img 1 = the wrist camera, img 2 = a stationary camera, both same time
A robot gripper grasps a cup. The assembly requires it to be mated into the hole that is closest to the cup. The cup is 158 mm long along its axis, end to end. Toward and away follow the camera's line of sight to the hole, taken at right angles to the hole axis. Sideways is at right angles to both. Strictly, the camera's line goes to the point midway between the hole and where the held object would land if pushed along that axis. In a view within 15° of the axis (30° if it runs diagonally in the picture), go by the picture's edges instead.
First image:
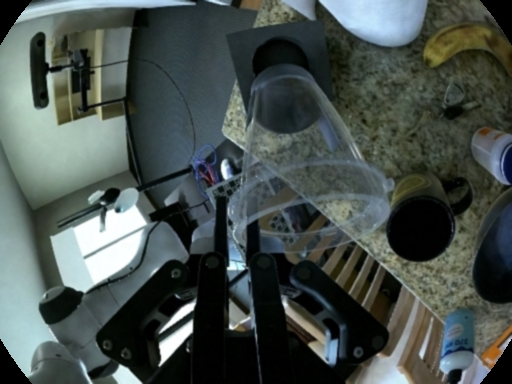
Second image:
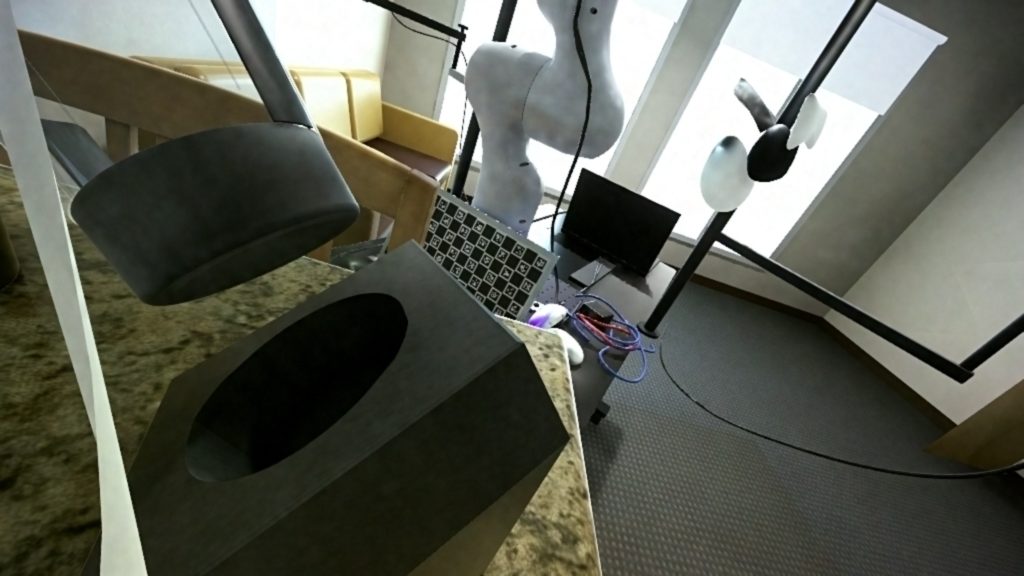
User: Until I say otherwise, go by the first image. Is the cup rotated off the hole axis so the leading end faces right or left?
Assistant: Left
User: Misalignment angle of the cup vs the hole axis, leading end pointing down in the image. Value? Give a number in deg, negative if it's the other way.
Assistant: -23.1
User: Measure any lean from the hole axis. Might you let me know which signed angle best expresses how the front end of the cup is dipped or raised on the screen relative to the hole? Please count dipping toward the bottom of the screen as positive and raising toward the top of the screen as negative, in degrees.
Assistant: -23.1°
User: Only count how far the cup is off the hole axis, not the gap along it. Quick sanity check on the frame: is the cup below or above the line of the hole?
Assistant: Below
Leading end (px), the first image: (284, 92)
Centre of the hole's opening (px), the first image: (283, 65)
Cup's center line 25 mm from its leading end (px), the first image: (287, 104)
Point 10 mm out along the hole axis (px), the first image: (285, 65)
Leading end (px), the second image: (269, 257)
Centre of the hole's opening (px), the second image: (302, 366)
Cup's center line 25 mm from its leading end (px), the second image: (227, 194)
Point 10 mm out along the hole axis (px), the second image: (282, 346)
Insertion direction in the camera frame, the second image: [0.35, 0.76, 0.55]
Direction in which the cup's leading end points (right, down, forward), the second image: [0.47, 0.86, 0.18]
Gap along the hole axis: 29.9 mm
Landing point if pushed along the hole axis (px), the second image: (321, 316)
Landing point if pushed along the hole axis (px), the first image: (281, 89)
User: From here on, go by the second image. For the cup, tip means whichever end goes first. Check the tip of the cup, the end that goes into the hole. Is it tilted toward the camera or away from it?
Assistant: Toward the camera
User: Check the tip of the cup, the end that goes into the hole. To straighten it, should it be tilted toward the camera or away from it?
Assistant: Away from it
